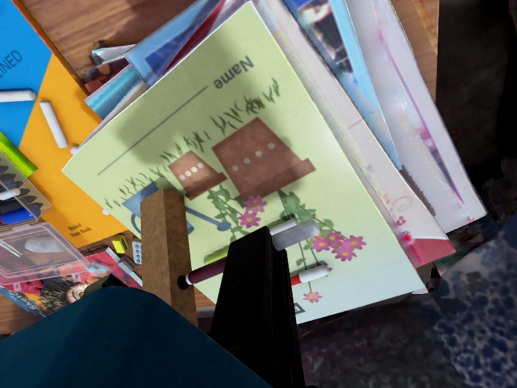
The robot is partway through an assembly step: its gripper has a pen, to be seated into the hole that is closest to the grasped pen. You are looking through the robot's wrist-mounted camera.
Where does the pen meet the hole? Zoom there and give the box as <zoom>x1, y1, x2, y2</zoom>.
<zoom>140, 210, 240, 310</zoom>
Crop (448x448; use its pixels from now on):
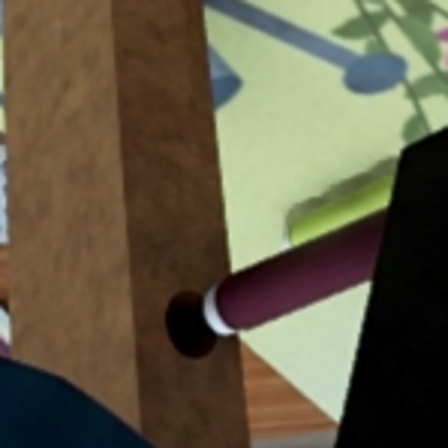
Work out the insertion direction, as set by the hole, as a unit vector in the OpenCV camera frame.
[-0.81, 0.42, 0.41]
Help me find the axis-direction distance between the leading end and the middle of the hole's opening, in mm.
2.5 mm
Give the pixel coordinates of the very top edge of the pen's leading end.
[205, 290]
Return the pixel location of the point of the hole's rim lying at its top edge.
[180, 290]
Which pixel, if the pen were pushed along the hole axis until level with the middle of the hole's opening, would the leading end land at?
[200, 319]
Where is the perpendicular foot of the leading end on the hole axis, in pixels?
[205, 318]
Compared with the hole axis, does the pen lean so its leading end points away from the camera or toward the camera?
toward
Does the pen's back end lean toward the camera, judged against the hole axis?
no
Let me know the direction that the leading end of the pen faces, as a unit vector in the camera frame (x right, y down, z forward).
[-0.84, 0.42, 0.35]
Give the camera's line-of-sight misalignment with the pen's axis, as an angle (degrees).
50°
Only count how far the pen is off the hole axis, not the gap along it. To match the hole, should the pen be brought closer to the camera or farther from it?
Closer
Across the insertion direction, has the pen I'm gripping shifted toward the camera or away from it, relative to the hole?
It has shifted away from the camera.
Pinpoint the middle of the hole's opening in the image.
[192, 324]
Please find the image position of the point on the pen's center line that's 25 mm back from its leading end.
[359, 251]
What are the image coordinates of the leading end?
[213, 313]
